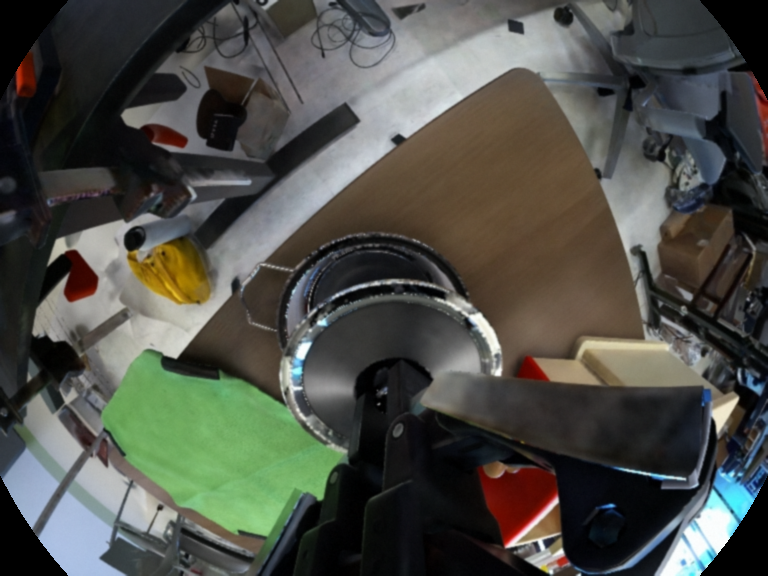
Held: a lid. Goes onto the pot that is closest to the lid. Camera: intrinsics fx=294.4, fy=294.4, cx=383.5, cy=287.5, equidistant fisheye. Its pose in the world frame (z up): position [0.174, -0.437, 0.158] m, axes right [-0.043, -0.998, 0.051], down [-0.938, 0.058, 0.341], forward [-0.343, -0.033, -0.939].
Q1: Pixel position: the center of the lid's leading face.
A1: [393, 385]
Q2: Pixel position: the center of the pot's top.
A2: [375, 334]
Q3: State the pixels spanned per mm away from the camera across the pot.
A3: 1.8
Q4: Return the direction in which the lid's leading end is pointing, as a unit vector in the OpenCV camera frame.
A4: [-0.05, -0.32, 0.94]
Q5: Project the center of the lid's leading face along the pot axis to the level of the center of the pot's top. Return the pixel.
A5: [389, 355]
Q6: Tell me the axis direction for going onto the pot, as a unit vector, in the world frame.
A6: [0.00, 0.00, -1.00]
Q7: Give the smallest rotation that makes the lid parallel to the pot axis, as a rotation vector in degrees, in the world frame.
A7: [0, -1, 0]
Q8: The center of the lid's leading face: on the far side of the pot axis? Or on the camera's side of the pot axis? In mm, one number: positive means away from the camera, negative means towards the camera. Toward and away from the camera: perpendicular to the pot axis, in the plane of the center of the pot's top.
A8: +12.8
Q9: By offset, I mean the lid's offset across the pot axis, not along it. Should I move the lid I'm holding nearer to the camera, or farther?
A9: I should move it nearer.
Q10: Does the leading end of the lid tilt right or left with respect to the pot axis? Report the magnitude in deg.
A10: 0°
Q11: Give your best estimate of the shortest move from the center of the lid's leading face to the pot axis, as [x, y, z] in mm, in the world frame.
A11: [12.6, 6.5, 0.0]
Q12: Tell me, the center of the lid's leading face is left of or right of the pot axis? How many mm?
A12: 6.1 mm right
